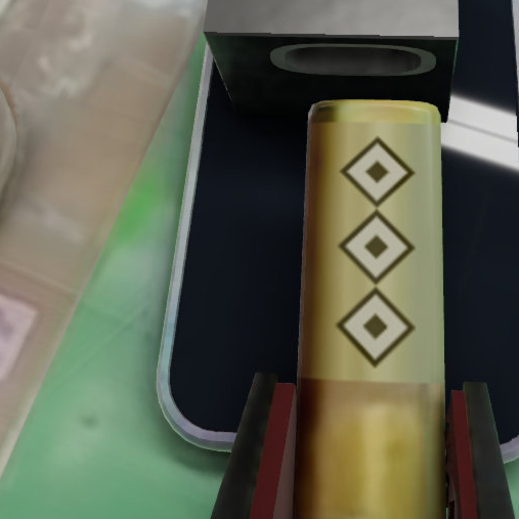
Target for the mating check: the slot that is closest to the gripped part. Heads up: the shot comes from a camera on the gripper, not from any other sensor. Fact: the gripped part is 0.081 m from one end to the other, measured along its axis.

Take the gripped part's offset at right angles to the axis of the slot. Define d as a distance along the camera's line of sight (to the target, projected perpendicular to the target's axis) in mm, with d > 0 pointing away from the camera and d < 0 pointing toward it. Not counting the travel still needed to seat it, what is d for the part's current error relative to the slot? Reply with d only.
-6

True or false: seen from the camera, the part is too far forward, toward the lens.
True

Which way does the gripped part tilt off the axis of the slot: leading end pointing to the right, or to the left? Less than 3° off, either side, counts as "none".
none
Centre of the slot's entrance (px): [352, 60]
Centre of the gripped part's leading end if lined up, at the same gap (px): [349, 116]
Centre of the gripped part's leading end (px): [374, 104]
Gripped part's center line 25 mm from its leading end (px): [372, 245]
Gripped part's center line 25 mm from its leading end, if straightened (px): [369, 241]

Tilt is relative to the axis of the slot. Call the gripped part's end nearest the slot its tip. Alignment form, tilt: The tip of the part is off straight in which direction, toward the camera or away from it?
The tip is off straight by 10° toward the camera.

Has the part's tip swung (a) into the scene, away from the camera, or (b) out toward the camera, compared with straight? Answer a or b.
b
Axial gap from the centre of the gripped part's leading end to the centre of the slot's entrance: 12 mm
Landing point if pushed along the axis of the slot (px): [376, 46]
